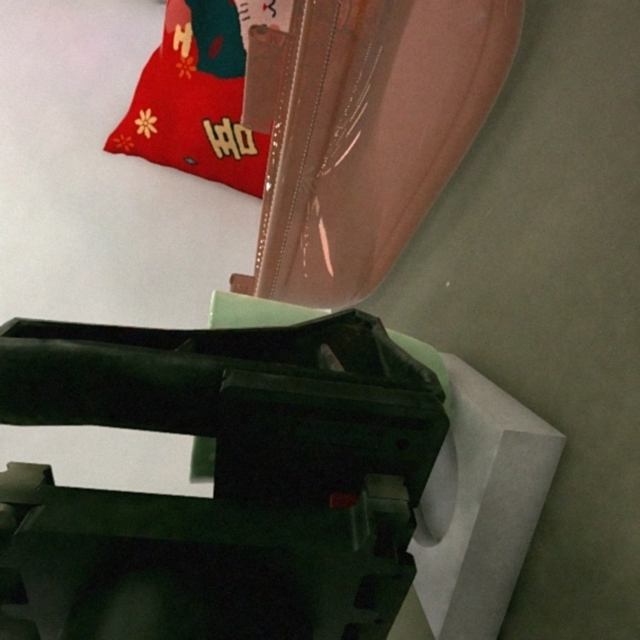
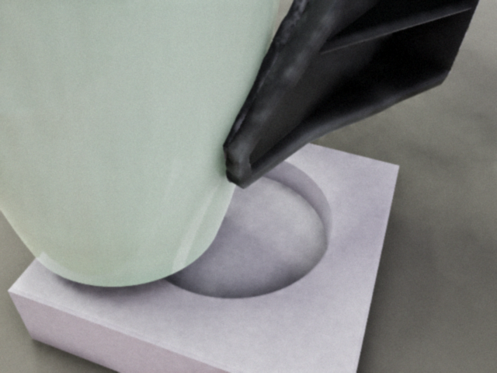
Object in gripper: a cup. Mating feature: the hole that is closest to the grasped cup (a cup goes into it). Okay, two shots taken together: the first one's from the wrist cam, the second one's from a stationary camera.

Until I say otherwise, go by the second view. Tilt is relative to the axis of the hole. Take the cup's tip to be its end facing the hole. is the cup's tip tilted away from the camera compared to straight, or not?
no

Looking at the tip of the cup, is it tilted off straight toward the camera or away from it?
Toward

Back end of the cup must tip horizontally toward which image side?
Left

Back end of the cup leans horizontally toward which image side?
Right

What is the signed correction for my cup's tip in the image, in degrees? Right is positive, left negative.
2.8°

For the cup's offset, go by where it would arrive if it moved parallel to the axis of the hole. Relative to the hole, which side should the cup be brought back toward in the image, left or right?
Right

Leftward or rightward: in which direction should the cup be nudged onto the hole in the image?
Rightward

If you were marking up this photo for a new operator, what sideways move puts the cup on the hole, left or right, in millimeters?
Right, 31 mm
